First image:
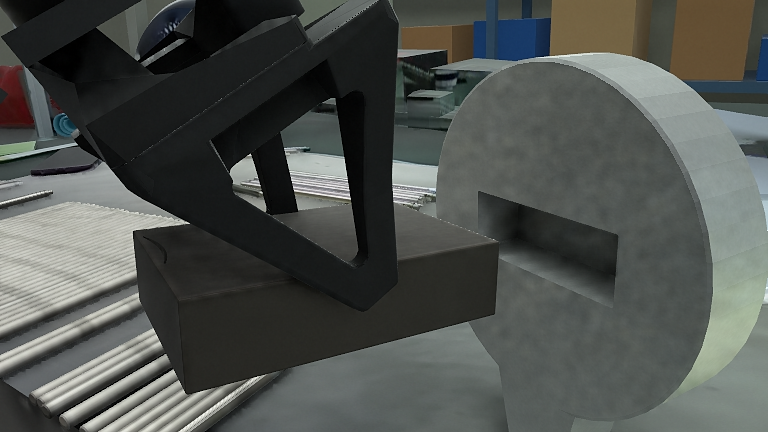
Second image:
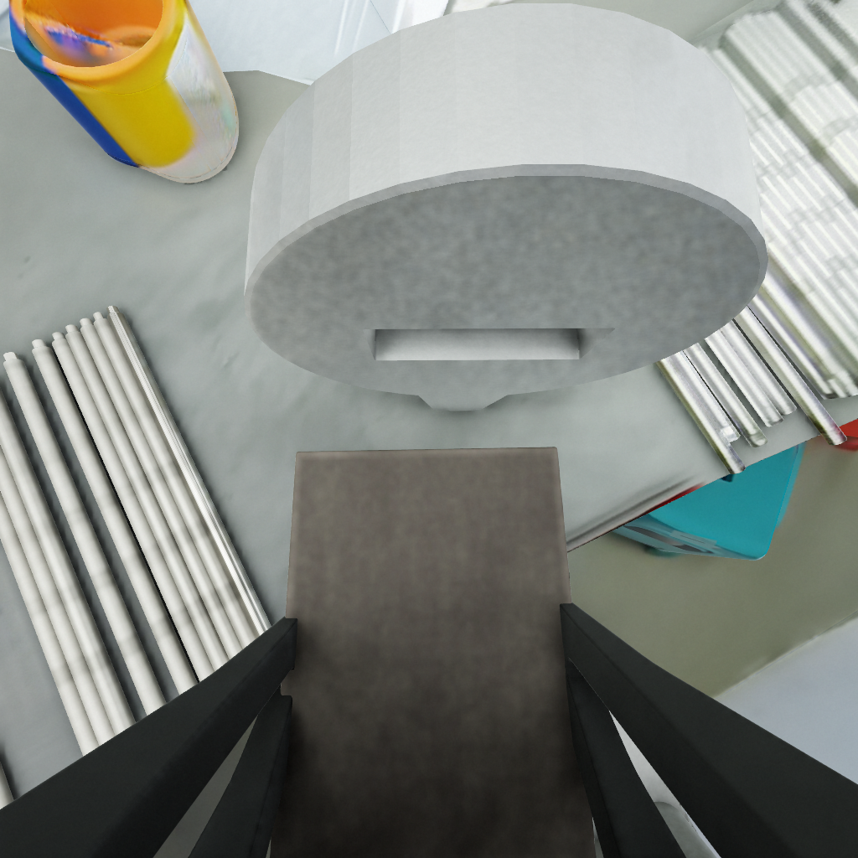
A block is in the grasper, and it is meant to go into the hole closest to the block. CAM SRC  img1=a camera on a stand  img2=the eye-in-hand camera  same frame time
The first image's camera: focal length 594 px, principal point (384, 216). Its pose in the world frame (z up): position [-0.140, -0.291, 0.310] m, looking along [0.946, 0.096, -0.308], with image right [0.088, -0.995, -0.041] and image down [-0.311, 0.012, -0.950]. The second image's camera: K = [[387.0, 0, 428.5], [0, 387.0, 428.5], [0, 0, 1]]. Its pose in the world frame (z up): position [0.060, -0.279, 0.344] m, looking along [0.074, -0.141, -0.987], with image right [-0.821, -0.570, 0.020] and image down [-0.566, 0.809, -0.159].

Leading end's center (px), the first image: (435, 250)
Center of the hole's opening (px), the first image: (537, 242)
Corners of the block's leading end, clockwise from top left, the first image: (387, 198), (500, 241), (496, 315), (387, 256)
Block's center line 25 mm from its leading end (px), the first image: (376, 260)
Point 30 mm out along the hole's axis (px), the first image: (473, 261)
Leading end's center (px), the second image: (427, 456)
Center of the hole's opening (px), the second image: (482, 345)
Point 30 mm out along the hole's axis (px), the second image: (486, 443)
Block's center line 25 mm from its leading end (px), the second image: (428, 545)
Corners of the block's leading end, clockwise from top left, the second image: (294, 450), (558, 446), (534, 460), (321, 464)
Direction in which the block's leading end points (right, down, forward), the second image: [-0.02, -0.97, 0.23]
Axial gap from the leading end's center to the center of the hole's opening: 34 mm
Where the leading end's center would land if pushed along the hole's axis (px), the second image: (426, 346)
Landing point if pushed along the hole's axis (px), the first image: (506, 231)
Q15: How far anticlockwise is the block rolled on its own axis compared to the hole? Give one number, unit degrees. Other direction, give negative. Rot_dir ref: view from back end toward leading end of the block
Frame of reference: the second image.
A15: +1
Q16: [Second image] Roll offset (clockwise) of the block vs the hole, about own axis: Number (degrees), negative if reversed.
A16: -1
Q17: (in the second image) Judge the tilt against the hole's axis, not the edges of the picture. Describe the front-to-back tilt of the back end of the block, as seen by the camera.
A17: Leaning toward the camera
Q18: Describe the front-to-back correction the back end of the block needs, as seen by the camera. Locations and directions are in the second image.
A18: Leaning away from the camera
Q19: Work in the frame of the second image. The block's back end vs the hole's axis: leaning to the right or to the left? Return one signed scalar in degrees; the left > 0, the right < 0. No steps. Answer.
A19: -1
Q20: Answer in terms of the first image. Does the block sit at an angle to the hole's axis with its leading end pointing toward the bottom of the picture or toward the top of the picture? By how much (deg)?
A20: 4 degrees down
